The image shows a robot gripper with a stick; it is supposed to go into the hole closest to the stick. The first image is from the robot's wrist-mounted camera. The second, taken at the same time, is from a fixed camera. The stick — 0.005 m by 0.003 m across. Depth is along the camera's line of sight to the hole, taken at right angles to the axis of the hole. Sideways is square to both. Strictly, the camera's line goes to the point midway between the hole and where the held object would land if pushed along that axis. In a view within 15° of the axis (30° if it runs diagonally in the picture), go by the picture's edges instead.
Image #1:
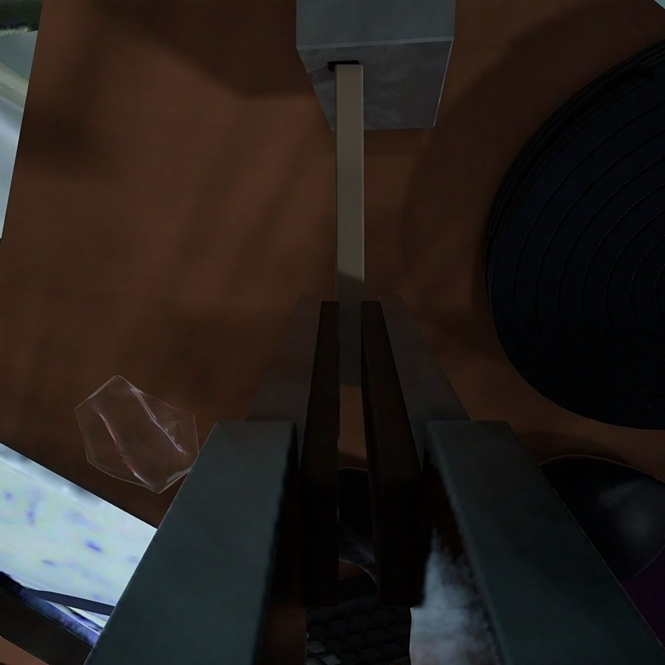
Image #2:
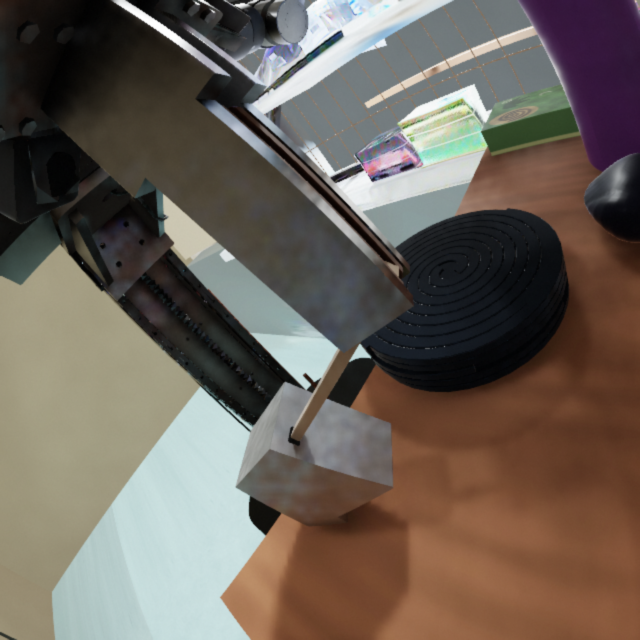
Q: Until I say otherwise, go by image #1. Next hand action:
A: Swing the stick's back end 7.1 degrees further from the camera, pivoting on its leading end. Roll it 8.1 degrees anticlockwise, as seen from its back end. Move the stick 0.9 mm to the left. Then push it straight in.

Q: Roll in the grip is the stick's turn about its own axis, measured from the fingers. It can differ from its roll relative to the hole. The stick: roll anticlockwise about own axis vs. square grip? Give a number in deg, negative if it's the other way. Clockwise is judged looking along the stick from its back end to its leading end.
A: -1.3
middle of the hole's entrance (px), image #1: (343, 65)
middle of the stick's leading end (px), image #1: (348, 69)
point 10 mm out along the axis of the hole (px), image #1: (342, 124)
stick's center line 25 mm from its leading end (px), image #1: (349, 208)
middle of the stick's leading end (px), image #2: (297, 432)
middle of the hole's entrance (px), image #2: (295, 435)
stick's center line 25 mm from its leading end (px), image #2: (329, 378)
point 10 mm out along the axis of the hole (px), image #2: (310, 419)
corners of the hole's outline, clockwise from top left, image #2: (290, 425), (302, 430), (299, 446), (287, 442)
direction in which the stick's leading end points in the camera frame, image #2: [-0.35, 0.75, 0.57]
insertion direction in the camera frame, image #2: [-0.46, 0.68, 0.57]
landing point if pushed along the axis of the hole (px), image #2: (296, 433)
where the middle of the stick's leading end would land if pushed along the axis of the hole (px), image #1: (348, 66)
